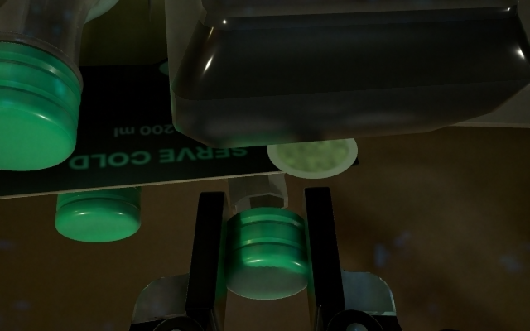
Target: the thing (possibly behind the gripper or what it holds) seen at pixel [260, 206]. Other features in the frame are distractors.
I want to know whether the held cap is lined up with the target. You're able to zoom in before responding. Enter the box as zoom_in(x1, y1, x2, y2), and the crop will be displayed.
zoom_in(170, 111, 390, 331)
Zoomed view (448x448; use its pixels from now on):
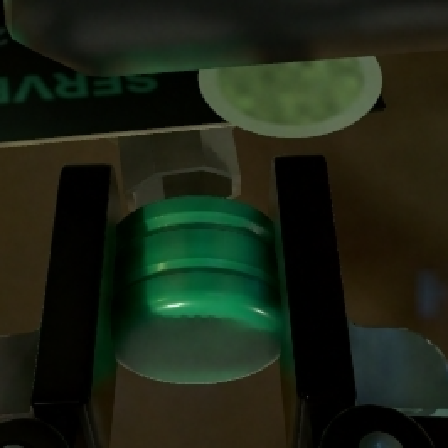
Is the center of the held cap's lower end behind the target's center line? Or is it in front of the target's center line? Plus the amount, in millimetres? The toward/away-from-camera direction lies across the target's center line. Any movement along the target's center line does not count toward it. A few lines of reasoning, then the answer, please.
Leading end at (195, 244), target at (183, 193)
Gap along the axis ≈ 12.3 mm
Pushed straight on, it lands at (184, 169)
Its miss has a component of 24.1 px toward the viewer
Scale that way ≈ 2.57 px/mm
Offset = 24.1 / 2.57 = 9.4 mm
Answer: 9.4 mm in front
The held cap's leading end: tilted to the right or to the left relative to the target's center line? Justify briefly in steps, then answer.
Leading end at (195, 244)
10 mm back along its center line: (196, 305)
If it were straight, that would be at (205, 310)
The difference has a component of 7.6 px to the left
At about 7.08 px/mm, that's 7.6 / 7.08 = 1.1 mm
Its back end leans asin(1.1 / 10) = 6° that way, so its leading end points to the right
Answer: Right
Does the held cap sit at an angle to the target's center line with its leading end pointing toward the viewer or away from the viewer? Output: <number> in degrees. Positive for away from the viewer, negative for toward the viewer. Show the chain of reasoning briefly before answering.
If it were straight, the held cap would be seen about 70° from end-on
It's seen about 58° from end-on
Its back end leans 70 - 58 = 12° toward the viewer, so its leading end points away from the viewer
Answer: 12
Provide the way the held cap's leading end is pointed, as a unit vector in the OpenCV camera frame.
[-0.02, -0.75, 0.66]
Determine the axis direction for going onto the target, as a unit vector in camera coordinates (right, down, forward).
[-0.14, -0.86, 0.48]
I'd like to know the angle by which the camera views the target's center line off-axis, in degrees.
67
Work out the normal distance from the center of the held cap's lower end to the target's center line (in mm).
9.4
